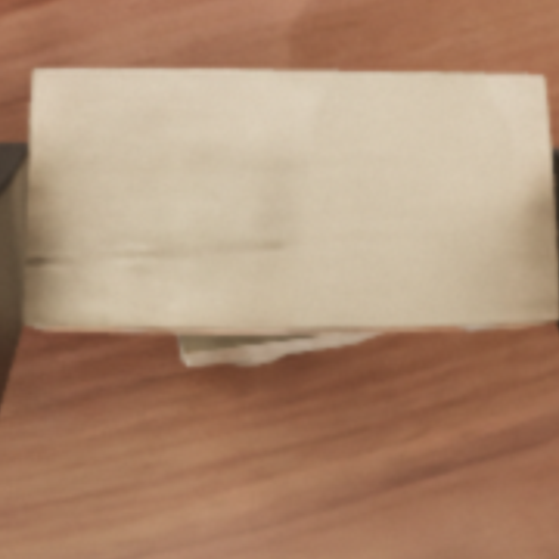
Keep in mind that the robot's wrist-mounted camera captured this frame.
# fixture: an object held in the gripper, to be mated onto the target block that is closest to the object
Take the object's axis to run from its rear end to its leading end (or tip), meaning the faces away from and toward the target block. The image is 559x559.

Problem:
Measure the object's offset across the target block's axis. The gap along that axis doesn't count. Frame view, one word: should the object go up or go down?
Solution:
down

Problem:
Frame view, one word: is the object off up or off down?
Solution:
up

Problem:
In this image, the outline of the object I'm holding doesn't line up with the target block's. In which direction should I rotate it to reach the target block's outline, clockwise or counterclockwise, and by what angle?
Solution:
Counterclockwise, 8°.

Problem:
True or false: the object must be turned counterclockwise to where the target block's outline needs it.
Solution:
True

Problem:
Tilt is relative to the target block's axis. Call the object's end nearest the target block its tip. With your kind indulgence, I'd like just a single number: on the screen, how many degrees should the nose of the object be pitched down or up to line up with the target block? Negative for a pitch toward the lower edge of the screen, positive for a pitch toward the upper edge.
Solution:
-2°

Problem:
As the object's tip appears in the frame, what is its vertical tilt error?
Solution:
Tip tilted up
